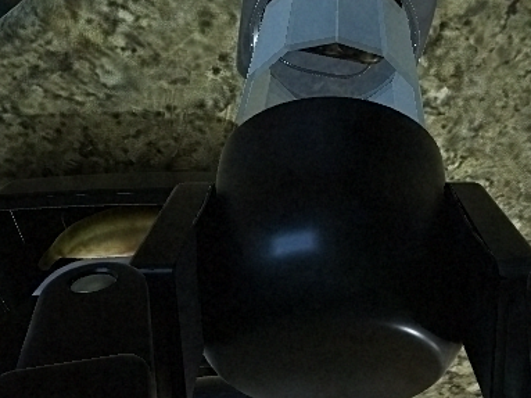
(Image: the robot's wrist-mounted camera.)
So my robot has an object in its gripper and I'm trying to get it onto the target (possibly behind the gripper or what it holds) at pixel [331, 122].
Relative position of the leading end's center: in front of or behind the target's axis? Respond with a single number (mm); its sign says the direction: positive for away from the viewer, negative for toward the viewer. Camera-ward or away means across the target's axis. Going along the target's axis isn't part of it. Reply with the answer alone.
+7

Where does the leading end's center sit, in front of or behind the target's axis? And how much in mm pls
Behind, 7 mm

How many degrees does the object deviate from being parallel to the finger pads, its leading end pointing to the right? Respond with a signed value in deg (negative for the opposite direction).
+2

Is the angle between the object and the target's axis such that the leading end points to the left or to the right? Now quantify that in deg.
Left, 1°

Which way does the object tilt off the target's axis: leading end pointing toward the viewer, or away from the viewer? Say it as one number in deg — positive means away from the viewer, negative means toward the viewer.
-12

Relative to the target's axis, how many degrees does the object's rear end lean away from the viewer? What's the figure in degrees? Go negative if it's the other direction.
+12
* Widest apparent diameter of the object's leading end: 225 px
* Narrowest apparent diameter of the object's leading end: 142 px
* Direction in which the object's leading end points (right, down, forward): [0.02, -0.75, 0.66]
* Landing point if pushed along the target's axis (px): x=331, y=147
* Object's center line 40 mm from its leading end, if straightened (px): x=325, y=338
